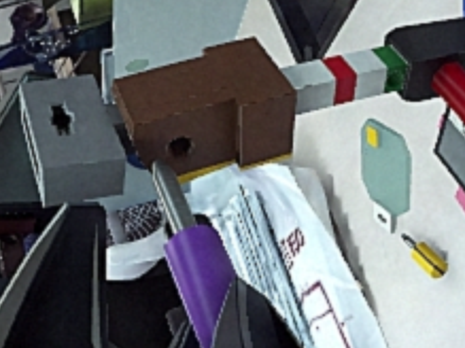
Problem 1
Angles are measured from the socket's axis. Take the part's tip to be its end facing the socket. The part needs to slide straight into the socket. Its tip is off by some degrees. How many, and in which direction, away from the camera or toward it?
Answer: 4 degrees, toward the camera.

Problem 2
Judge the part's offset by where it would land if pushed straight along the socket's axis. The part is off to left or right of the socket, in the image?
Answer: Left
